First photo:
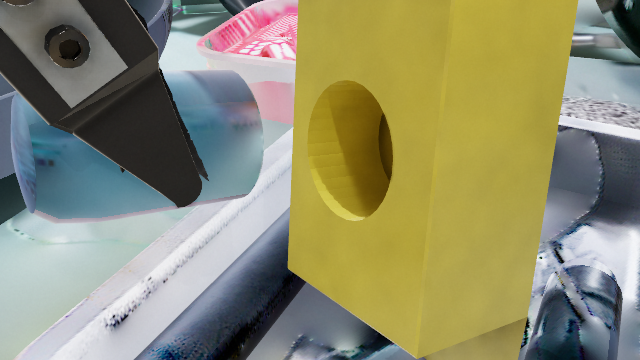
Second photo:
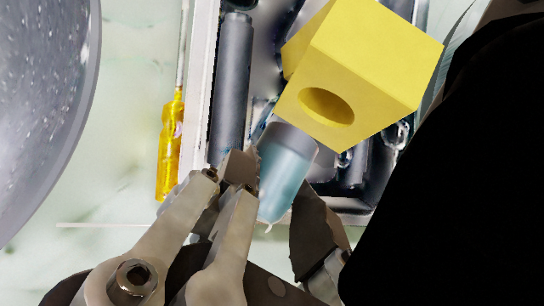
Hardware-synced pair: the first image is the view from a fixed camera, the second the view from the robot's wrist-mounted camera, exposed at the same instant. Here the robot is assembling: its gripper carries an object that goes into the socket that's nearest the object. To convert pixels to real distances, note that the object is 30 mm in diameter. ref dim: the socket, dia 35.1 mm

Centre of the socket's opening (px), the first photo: (346, 151)
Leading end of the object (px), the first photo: (232, 134)
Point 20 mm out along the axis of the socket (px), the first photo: (277, 158)
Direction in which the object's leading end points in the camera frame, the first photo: [0.81, -0.13, 0.57]
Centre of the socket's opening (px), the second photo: (325, 108)
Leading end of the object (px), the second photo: (293, 137)
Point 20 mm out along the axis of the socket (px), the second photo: (309, 137)
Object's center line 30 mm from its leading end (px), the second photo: (265, 187)
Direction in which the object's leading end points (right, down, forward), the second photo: [0.47, -0.83, 0.29]
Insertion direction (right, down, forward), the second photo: [0.48, -0.82, 0.31]
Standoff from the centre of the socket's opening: 27.4 mm
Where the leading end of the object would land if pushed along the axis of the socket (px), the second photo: (315, 97)
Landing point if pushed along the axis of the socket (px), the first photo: (328, 127)
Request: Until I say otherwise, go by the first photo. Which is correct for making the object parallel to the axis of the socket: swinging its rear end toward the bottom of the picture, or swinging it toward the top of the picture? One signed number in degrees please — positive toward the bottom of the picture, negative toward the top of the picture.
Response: -1
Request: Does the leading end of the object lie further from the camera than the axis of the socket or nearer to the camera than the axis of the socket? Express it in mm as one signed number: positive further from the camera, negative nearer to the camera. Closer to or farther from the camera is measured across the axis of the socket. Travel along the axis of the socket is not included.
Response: 6.7
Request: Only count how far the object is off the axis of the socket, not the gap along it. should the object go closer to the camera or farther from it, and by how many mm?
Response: closer to the camera, 6.7 mm
